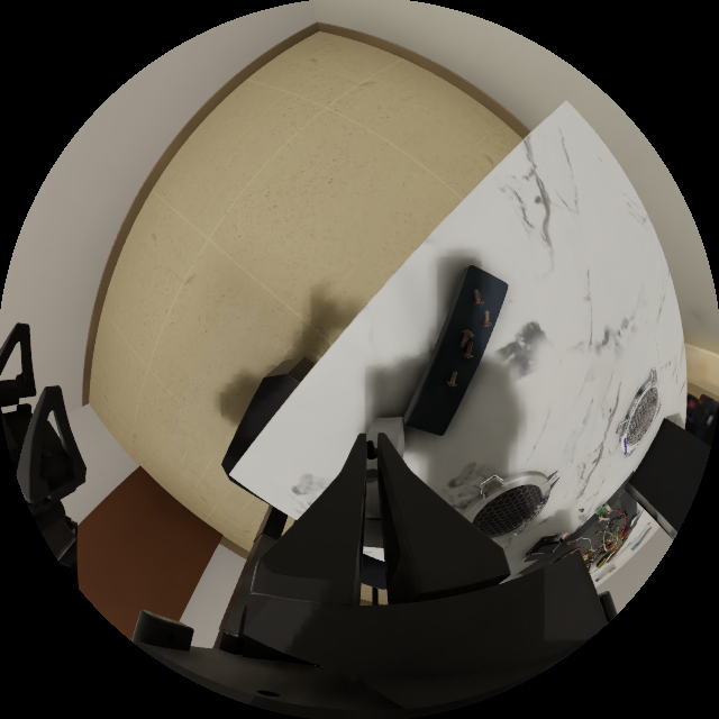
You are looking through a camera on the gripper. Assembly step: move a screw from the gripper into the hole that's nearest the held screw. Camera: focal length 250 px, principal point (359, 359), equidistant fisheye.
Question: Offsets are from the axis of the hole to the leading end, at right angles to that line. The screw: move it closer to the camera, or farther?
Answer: Farther
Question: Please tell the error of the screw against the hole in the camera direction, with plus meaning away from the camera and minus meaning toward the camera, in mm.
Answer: -7.2 mm
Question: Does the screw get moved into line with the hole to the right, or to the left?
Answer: left
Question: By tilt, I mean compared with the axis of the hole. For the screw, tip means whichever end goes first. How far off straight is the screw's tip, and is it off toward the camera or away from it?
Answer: 19.3°, away from the camera
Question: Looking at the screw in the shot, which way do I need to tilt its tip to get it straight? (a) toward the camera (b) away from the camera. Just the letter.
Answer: a
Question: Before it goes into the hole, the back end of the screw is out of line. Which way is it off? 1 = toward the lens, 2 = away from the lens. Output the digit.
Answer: 1
